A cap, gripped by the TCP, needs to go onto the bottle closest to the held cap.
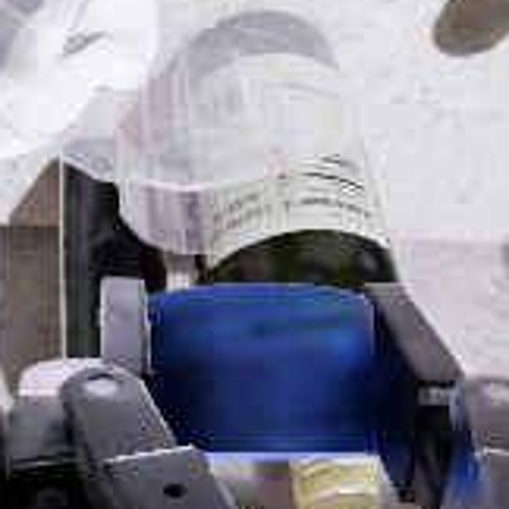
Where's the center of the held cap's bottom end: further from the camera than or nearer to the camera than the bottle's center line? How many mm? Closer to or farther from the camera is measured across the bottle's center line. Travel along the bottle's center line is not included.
1 mm nearer
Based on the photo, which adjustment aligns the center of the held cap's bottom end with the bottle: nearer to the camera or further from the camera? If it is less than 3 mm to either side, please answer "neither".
neither
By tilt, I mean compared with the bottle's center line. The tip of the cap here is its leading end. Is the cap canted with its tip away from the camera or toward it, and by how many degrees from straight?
Tip toward the camera, 24°
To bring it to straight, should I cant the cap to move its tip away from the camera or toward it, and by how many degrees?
Tip away from the camera, 24°
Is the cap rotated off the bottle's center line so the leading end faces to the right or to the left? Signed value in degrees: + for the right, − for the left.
+8
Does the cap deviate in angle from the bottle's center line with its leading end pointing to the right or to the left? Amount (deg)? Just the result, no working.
8° right
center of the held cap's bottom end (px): (250, 306)
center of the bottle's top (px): (212, 196)
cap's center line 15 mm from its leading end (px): (251, 391)
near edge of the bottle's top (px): (201, 128)
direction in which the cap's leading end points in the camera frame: [0.01, -0.99, 0.16]
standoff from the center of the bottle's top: 27 mm
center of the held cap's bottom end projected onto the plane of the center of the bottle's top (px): (232, 190)
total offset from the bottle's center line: 4 mm
